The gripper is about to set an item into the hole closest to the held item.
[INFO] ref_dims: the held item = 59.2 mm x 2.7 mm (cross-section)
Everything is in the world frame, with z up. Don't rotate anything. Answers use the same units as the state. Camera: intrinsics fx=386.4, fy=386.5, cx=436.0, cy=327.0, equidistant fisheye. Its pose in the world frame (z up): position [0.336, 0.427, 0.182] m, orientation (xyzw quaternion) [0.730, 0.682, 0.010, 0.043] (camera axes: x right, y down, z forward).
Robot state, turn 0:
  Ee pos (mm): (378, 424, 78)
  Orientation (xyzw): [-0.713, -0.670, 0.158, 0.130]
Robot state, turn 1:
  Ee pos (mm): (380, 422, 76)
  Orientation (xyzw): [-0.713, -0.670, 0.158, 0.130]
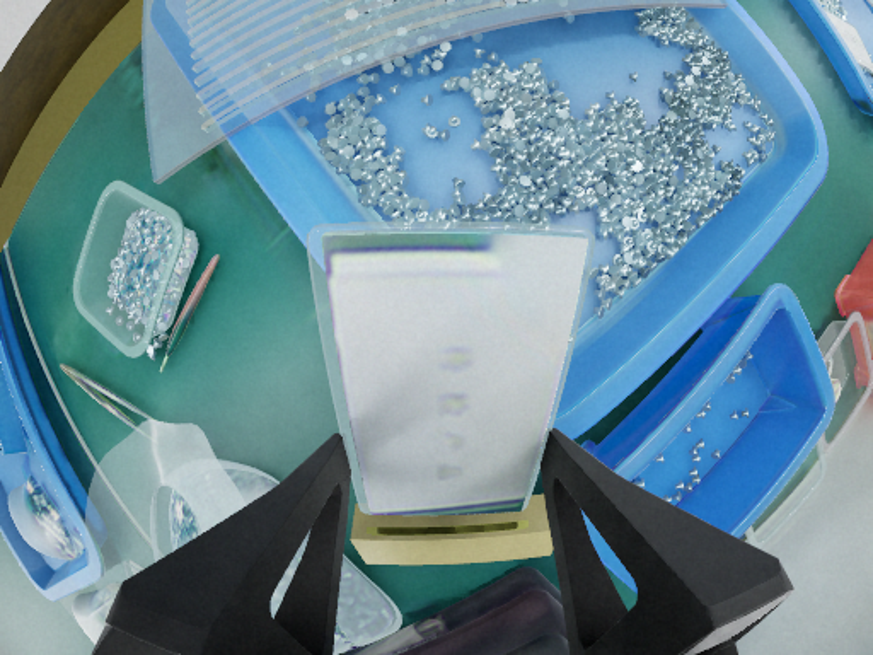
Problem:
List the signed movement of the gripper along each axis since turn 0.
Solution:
(2, -2, -2)
